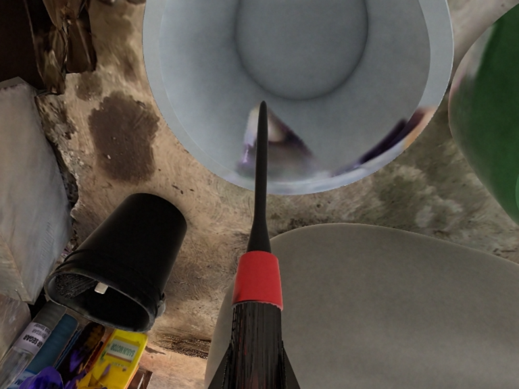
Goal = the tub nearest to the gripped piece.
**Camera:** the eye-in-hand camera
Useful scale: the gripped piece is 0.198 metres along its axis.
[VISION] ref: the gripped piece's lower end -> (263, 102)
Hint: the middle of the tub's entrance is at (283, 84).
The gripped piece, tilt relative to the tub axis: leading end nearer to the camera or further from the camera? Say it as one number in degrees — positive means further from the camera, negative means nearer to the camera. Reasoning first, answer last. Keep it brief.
Leading end at (263, 102)
50 mm back along its center line: (262, 149)
If it were straight, that would be at (249, 134)
The difference has a component of 11.0 px further from the camera
At about 1.29 px/mm, that's 11.0 / 1.29 = 8.5 mm
Its rear end leans asin(8.5 / 50) = 10° that way, so its leading end points nearer to the camera
Answer: -10

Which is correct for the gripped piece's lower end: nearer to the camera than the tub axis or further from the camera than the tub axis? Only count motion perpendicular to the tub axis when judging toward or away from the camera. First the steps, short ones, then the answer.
Leading end at (263, 102), tub at (283, 84)
Gap along the axis ≈ 16.8 mm
Pushed straight in, it lands at (267, 93)
Its miss has a component of 15.2 px further from the camera
Scale that way ≈ 1.22 px/mm
Offset = 15.2 / 1.22 = 12.5 mm
Answer: Further

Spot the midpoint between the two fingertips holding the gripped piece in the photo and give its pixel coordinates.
(256, 342)

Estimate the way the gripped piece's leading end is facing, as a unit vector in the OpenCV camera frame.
[0.03, -0.81, 0.59]

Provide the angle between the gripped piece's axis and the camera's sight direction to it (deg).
37

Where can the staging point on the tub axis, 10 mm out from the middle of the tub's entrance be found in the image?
(281, 89)

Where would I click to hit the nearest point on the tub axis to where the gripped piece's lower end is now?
(280, 92)

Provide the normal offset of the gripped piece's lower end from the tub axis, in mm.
15.4
